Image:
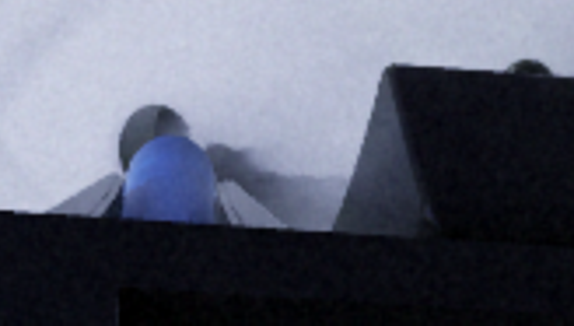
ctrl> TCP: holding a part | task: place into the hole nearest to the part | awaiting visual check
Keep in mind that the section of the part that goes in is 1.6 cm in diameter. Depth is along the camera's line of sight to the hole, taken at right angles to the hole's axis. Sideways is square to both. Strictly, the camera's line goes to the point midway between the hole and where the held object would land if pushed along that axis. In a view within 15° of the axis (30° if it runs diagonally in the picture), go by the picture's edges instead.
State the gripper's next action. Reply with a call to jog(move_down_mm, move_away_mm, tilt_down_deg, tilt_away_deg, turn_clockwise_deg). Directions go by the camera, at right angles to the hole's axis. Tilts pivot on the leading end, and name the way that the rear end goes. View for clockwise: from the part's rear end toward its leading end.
jog(-5.5, 5.1, -15, 23, 0)

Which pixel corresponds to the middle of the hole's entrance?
(156, 152)

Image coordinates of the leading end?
(170, 181)

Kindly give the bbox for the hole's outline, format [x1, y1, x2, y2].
[119, 105, 195, 200]

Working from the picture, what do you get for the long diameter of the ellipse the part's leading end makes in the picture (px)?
95 px

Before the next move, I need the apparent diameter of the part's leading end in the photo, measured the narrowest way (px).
88 px

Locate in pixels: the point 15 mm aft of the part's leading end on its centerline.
(167, 213)

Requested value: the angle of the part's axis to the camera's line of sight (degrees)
18 degrees

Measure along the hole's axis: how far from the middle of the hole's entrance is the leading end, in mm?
7 mm

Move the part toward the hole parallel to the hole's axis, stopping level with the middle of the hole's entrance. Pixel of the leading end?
(189, 170)
